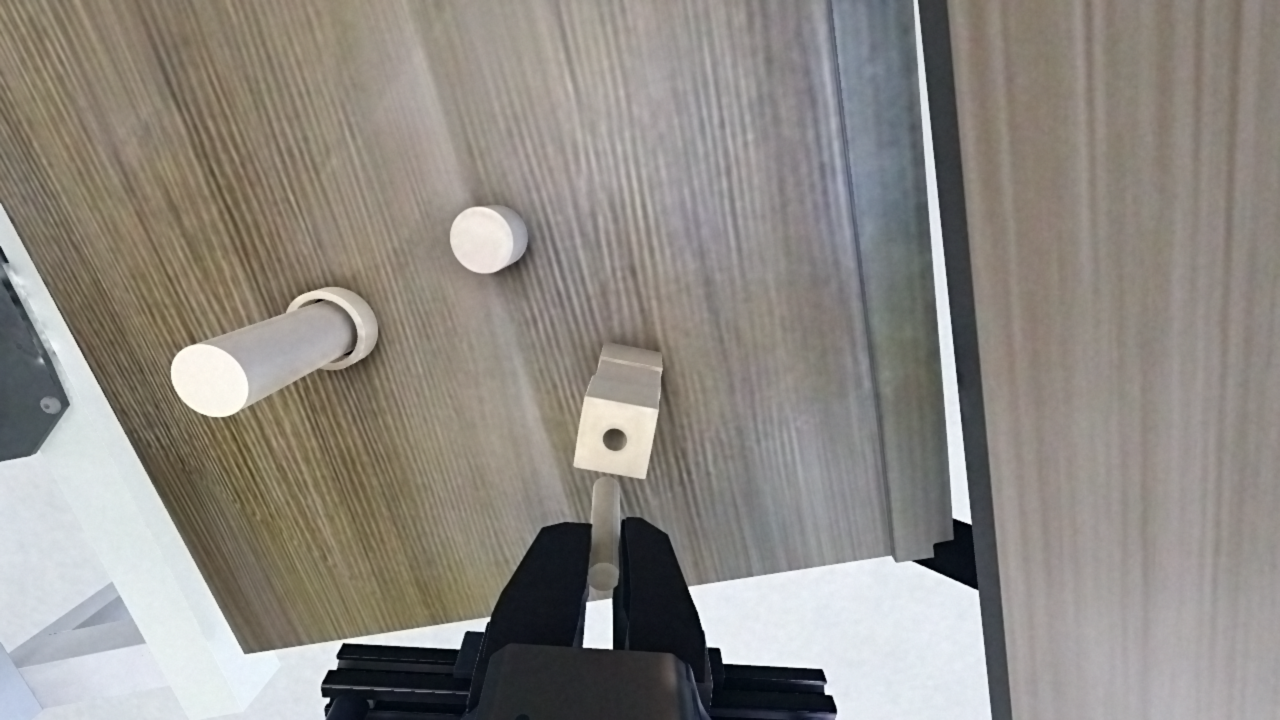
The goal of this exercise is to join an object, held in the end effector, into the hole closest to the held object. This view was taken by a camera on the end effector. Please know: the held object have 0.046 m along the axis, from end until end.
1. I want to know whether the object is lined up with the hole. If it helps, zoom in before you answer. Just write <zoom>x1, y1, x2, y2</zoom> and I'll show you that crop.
<zoom>510, 360, 700, 550</zoom>
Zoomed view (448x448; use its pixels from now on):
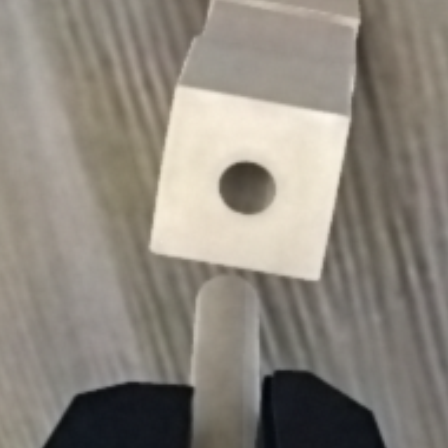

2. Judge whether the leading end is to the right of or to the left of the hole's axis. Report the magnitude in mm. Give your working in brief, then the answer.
Leading end at (227, 301), hole at (247, 188)
Gap along the axis ≈ 32.9 mm
Pushed straight in, it lands at (244, 199)
Its miss has a component of 1.0 px left
Scale that way ≈ 6.1 px/mm
Offset = 1.0 / 6.1 = 0.2 mm
Final answer: Left, 0.2 mm

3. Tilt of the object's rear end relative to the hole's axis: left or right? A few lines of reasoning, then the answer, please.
Leading end at (227, 301)
30 mm back along its center line: (223, 423)
If it were straight, that would be at (205, 429)
The difference has a component of 16.5 px right
At about 8.42 px/mm, that's 16.5 / 8.42 = 2.0 mm
Its rear end leans asin(2.0 / 30) = 4° that way, so its leading end points left
Final answer: Right

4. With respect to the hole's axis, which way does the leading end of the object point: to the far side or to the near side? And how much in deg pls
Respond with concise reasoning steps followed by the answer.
If it were straight, the object would be seen about 30° from end-on
It's seen about 28° from end-on
Its rear end leans 30 - 28 = 2° to the near side, so its leading end points to the far side
Final answer: Far side, 2°

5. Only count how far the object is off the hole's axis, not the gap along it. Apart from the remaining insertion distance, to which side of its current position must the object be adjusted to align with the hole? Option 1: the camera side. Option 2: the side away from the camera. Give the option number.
1

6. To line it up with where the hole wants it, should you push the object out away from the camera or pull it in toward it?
Pull in
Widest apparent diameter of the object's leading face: 61 px
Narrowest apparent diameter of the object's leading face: 55 px
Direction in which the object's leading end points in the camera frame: [-0.04, -0.27, 0.96]
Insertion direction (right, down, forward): [0.03, -0.29, 0.96]
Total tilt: 4°
